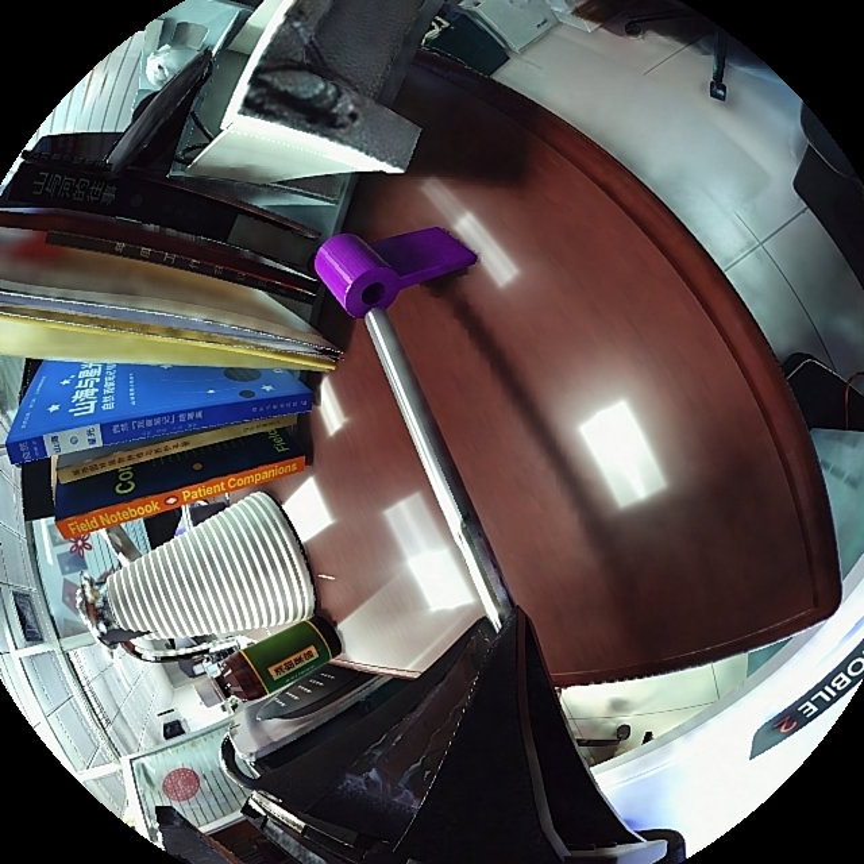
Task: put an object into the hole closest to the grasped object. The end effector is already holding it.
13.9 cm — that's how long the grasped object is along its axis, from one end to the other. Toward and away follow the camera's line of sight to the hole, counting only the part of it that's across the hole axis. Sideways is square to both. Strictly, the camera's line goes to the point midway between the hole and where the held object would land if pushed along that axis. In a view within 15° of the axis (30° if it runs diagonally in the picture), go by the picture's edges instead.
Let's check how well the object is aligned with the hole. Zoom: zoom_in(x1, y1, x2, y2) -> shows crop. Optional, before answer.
zoom_in(310, 250, 450, 390)
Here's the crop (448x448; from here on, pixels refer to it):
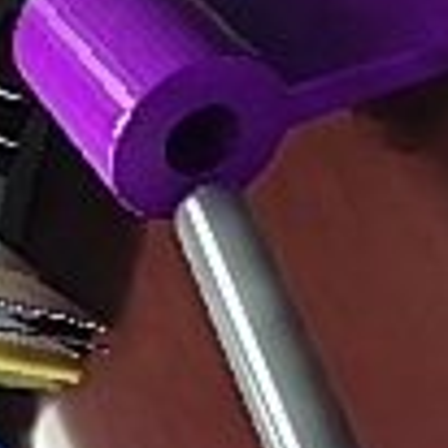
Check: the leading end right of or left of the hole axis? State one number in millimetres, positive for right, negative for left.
-4.6
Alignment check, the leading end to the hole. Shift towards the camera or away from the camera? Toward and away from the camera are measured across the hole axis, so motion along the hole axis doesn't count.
towards
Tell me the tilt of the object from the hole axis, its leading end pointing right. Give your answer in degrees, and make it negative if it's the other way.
13
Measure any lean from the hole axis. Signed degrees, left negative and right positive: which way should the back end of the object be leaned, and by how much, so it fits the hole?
+13°
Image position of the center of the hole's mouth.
(203, 140)
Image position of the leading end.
(207, 199)
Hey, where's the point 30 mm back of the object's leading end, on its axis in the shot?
(285, 381)
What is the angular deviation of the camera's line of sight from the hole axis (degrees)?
46°
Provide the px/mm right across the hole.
7.8
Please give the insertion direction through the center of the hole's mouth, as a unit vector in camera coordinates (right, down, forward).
[-0.57, -0.75, 0.34]
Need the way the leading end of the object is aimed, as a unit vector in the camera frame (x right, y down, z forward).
[-0.38, -0.88, 0.30]
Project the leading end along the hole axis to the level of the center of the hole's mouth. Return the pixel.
(191, 181)
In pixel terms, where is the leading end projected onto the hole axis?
(219, 158)
